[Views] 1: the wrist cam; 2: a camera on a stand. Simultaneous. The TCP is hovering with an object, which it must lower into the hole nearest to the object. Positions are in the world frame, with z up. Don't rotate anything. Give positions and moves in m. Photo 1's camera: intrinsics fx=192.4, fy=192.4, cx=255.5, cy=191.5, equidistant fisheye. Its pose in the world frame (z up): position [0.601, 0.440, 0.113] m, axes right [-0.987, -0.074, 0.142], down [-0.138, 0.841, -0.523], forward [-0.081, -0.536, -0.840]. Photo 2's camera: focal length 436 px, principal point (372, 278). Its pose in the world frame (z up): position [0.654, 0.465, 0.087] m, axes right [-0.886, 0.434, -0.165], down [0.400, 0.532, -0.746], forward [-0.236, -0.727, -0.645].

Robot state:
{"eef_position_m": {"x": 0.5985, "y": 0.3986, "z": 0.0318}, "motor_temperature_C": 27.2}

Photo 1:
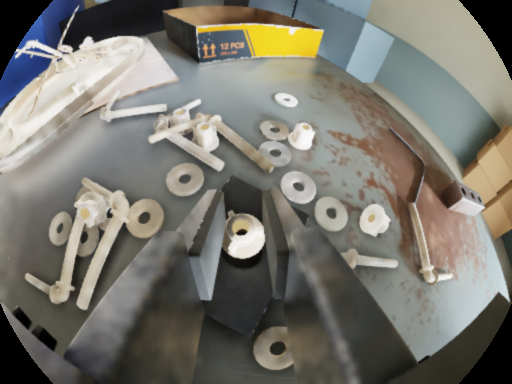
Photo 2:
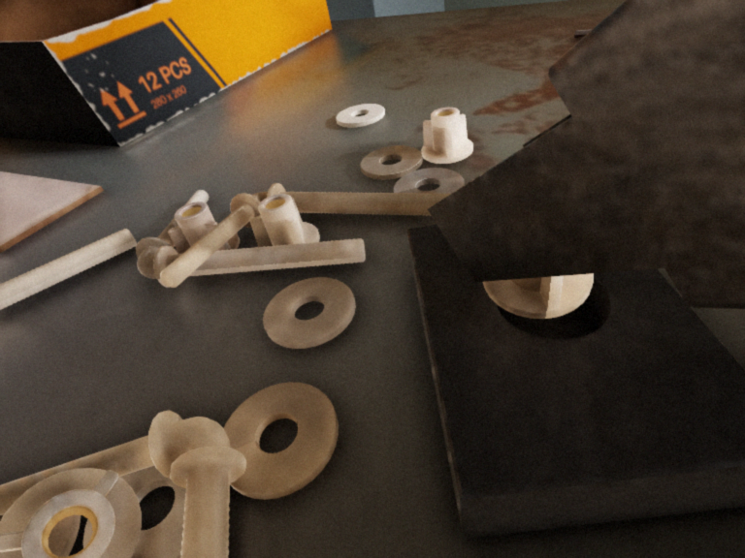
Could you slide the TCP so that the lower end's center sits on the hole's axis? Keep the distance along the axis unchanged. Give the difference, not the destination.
{"x": -0.0010, "y": 0.0044, "z": 0.0000}
